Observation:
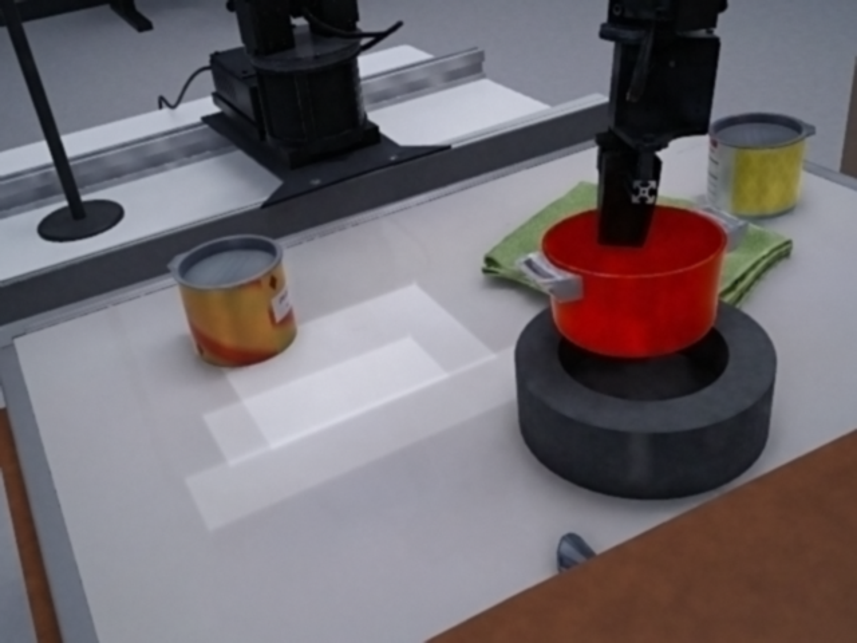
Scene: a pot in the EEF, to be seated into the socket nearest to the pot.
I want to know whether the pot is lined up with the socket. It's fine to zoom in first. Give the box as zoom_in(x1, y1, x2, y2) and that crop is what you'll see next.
zoom_in(480, 160, 830, 510)
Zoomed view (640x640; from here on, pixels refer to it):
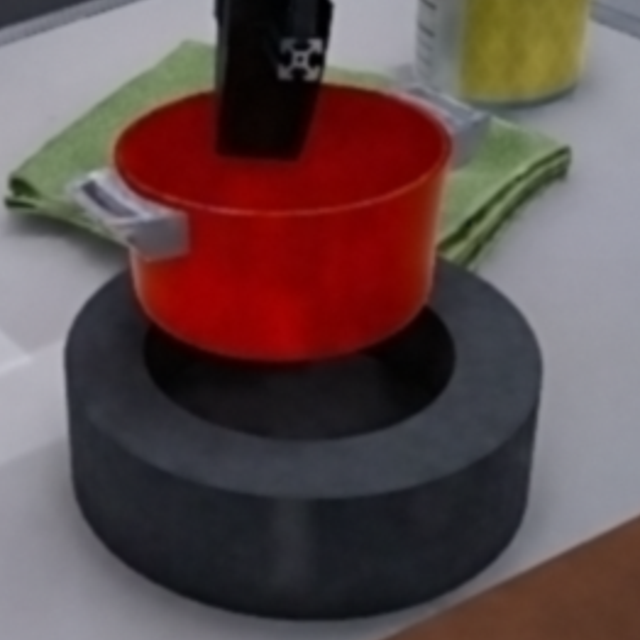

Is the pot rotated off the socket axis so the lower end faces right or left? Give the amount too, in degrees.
right, 1.3 degrees

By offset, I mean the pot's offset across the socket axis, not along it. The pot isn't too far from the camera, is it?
Yes, it is.

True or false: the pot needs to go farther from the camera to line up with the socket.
False

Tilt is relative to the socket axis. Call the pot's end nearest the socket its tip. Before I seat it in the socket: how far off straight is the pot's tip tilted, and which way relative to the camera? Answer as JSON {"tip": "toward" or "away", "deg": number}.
{"tip": "toward", "deg": 4.0}

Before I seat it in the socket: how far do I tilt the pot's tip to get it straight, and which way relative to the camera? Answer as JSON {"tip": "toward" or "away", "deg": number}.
{"tip": "away", "deg": 4.0}
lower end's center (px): (280, 295)
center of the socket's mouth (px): (296, 346)
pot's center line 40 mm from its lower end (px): (279, 165)
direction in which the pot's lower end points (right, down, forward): [0.11, 0.87, 0.48]
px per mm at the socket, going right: 3.7
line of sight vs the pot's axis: 60.8 degrees
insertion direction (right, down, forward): [0.10, 0.84, 0.54]
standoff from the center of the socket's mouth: 10.9 mm
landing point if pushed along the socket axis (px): (280, 327)
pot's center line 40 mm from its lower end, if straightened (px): (282, 170)
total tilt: 4.2 degrees
